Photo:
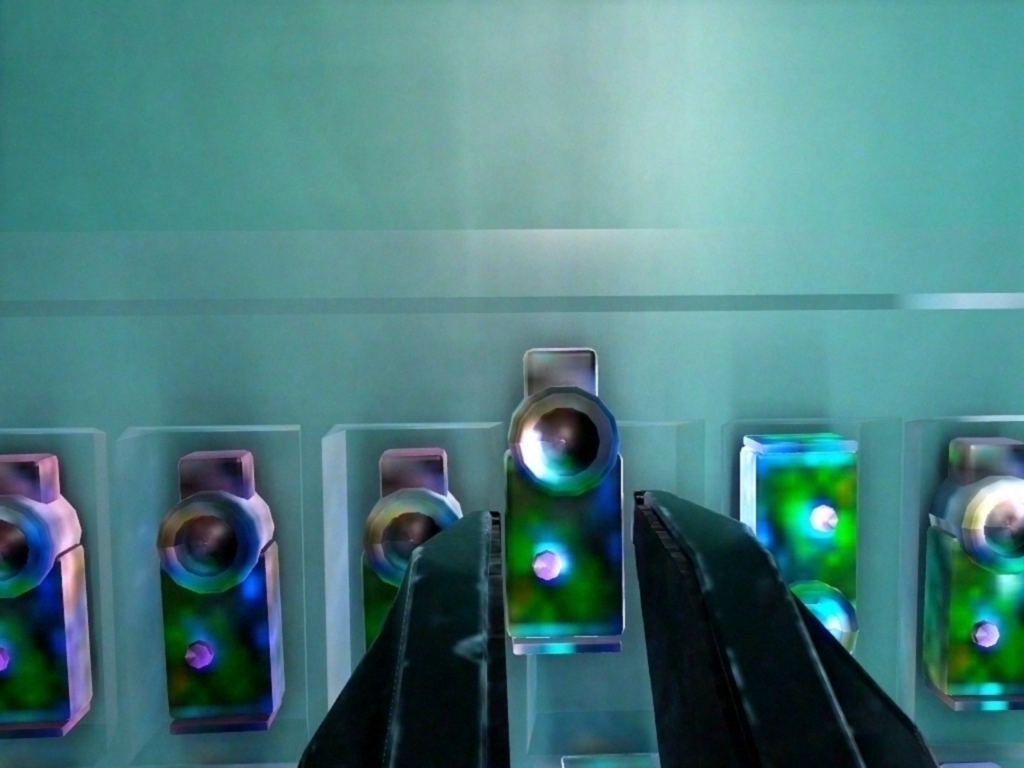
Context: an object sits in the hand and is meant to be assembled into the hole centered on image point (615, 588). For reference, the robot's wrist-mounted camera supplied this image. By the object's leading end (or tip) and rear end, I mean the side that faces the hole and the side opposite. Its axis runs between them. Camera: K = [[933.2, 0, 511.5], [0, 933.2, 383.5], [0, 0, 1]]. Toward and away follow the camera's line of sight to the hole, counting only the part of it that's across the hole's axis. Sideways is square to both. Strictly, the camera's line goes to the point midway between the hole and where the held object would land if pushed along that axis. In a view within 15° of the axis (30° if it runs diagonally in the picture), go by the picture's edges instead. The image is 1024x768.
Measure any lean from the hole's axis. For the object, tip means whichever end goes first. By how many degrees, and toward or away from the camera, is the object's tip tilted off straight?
3 degrees, away from the camera.
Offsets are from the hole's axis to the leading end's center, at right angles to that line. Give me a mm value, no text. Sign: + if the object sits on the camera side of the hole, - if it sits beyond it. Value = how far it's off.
14
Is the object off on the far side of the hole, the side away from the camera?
No
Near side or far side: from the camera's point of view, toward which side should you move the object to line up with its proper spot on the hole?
Far side
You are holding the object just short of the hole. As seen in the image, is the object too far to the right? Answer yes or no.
No
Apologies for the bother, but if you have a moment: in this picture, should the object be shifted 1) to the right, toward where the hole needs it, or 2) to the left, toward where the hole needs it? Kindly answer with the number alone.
1
